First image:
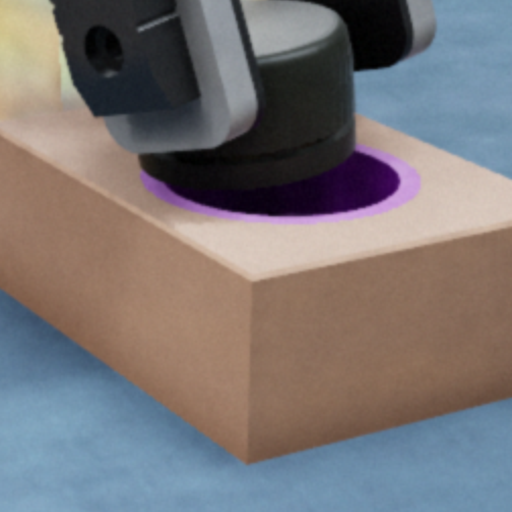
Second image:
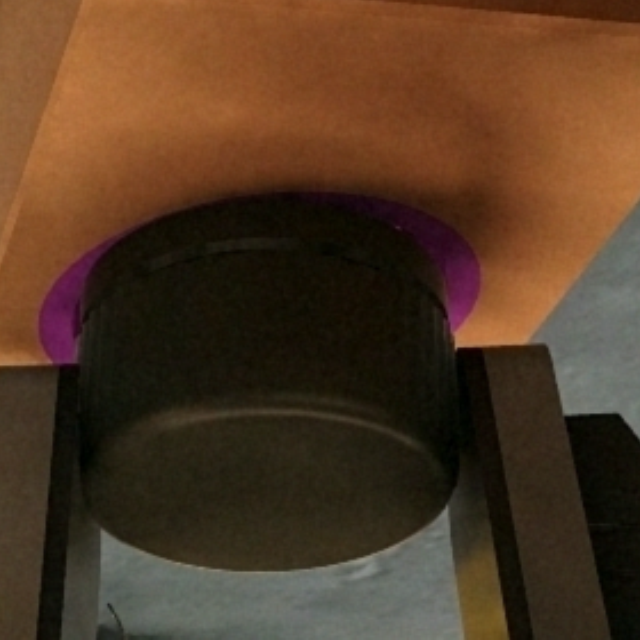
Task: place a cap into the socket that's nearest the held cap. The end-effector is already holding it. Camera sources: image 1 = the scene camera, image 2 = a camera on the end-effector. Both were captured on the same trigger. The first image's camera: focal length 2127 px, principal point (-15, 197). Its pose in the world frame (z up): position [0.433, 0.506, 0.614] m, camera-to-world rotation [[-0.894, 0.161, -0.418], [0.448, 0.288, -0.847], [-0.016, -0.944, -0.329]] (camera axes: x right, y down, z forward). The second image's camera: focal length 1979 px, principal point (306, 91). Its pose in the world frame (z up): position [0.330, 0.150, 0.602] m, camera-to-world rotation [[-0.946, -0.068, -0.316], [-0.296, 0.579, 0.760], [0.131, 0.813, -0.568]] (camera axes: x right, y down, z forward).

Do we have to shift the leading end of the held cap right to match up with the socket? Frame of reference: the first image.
yes
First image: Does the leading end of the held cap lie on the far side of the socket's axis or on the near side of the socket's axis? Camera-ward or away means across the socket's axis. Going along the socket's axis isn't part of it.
far side
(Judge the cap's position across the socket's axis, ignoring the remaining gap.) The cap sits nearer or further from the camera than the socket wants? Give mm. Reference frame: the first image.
Further, 3.6 mm.
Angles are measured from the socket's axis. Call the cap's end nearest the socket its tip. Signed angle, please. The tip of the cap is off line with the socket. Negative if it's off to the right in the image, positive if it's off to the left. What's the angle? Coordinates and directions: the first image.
-6°
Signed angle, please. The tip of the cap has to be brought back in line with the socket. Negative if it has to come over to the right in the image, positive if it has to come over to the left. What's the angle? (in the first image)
6°
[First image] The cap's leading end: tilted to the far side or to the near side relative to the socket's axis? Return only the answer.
far side
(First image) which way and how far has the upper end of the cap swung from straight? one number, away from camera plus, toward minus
-3°
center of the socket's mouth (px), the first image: (279, 176)
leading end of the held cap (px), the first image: (247, 151)
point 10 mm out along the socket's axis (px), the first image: (282, 103)
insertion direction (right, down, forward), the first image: [0.02, 0.94, 0.33]
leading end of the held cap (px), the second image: (264, 300)
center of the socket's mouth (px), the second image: (261, 311)
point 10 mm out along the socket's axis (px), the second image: (276, 422)
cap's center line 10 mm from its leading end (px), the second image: (266, 412)
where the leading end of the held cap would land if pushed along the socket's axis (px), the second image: (261, 277)
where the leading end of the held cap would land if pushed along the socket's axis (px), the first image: (246, 166)
